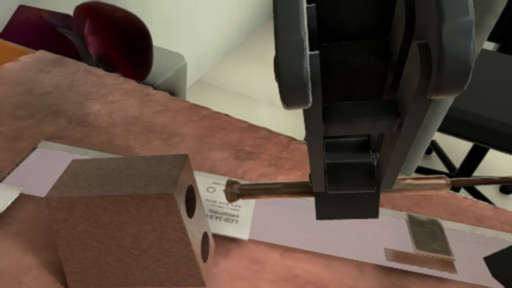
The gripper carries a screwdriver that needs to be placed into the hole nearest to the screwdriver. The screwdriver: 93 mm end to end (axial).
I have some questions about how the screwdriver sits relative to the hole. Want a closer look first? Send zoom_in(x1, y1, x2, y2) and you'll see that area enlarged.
zoom_in(140, 98, 330, 288)
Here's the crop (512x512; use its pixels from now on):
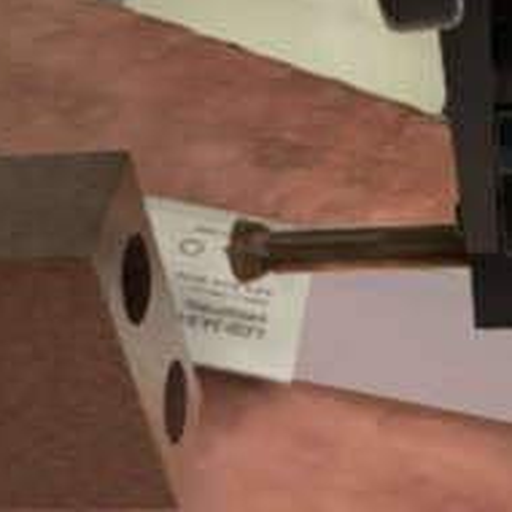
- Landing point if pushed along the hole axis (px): (138, 254)
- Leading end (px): (234, 251)
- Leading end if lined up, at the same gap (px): (233, 276)
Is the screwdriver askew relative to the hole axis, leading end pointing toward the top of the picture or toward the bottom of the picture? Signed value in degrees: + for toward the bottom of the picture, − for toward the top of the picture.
0
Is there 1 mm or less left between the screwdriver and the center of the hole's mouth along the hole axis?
No
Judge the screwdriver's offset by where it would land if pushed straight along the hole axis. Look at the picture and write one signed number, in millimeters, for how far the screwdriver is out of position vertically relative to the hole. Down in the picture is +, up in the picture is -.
-3.0 mm
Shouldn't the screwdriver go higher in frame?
No
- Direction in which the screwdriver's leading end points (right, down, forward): [-0.99, 0.06, 0.16]
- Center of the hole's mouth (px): (136, 279)
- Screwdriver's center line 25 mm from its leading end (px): (439, 242)
